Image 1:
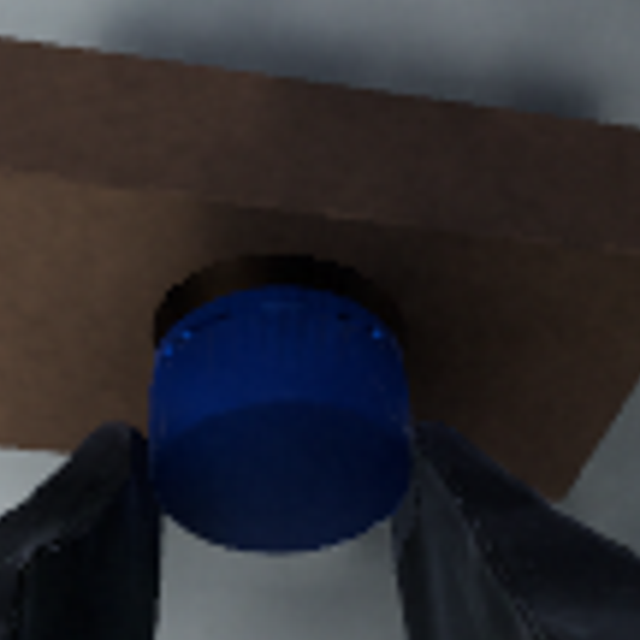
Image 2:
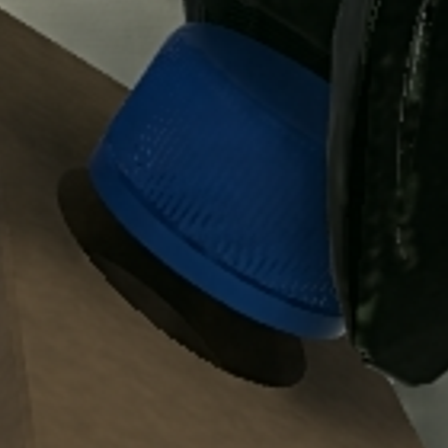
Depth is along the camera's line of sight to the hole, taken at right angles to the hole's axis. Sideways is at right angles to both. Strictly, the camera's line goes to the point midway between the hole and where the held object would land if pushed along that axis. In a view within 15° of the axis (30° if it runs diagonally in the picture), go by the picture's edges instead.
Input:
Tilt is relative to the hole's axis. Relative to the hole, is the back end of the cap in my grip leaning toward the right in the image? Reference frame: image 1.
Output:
Yes
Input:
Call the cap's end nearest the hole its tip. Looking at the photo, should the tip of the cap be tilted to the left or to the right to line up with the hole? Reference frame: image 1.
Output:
To the right.
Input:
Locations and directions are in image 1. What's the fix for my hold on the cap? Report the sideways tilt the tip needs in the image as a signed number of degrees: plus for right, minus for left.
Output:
2.8°
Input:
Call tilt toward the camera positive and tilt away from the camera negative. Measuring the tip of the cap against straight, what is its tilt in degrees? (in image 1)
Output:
-4.6°
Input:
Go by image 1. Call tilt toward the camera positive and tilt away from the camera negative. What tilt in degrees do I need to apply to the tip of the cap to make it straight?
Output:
+4.6°
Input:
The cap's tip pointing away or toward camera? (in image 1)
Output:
away
